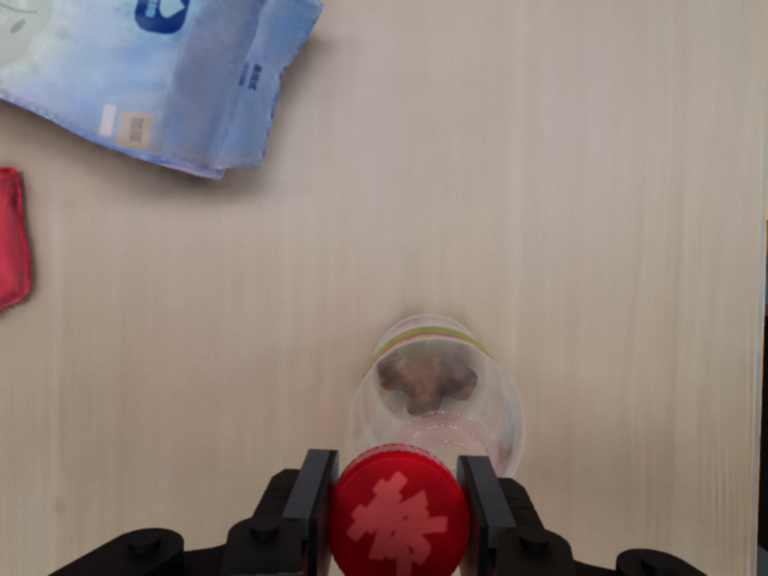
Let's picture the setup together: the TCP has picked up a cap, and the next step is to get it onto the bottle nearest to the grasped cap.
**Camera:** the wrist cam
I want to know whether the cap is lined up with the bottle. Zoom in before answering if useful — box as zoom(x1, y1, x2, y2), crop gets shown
zoom(210, 256, 530, 576)
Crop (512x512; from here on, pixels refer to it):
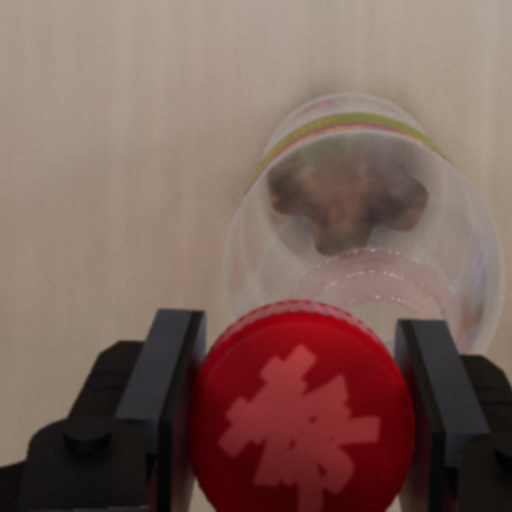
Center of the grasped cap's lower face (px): (298, 407)
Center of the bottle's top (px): (378, 375)
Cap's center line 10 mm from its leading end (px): (299, 422)
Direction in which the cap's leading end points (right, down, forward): [0.01, 0.15, 0.99]
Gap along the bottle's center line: 15.0 mm
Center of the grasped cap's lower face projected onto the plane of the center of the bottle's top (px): (302, 371)
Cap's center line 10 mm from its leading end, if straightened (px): (296, 435)
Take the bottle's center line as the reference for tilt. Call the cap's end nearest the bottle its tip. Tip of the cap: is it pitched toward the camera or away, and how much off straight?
Away, 10°
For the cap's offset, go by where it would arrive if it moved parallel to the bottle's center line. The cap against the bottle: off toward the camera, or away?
toward the camera
